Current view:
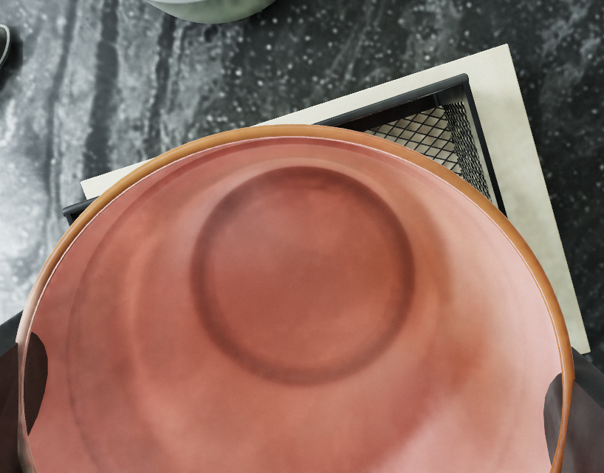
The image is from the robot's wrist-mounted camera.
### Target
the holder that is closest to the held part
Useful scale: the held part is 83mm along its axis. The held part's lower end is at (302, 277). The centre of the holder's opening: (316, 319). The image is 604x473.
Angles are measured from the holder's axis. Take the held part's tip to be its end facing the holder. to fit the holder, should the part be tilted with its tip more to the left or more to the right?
right
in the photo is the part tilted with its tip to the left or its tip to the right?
left
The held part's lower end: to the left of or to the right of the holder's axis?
left
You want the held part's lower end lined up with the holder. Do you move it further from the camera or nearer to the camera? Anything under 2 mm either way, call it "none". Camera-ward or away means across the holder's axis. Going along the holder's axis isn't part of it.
further
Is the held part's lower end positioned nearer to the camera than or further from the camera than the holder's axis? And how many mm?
nearer, 11 mm
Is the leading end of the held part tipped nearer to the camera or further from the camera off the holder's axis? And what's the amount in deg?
further, 3 deg
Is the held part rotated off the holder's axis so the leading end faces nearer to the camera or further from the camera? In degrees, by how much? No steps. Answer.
further, 3 deg
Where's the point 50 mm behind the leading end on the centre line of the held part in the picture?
(297, 336)
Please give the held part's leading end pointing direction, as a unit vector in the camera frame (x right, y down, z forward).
[0.00, -0.15, 0.99]
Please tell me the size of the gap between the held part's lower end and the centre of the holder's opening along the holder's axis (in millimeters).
4 mm
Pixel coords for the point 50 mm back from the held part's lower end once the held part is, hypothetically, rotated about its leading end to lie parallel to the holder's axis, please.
(277, 342)
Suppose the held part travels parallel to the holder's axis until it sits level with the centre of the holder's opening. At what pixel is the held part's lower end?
(304, 273)
